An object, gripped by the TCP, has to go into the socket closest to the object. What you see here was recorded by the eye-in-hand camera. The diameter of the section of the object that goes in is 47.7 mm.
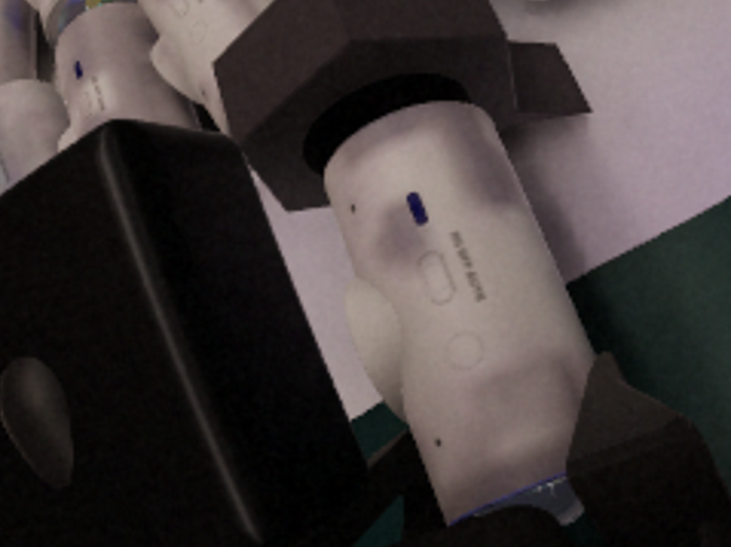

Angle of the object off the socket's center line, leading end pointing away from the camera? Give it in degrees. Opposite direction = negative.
-1
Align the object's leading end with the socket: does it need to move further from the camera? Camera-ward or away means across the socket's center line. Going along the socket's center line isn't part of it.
Yes
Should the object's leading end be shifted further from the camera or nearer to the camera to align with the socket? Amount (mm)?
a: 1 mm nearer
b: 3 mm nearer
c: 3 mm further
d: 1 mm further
c
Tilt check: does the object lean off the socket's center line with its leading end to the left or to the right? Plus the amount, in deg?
1° right
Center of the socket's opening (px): (387, 130)
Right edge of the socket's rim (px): (469, 97)
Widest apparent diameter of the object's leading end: 178 px
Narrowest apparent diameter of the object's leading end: 84 px
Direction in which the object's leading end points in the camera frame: [-0.36, -0.88, 0.30]
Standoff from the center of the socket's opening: 11 mm
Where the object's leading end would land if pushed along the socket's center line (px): (395, 121)
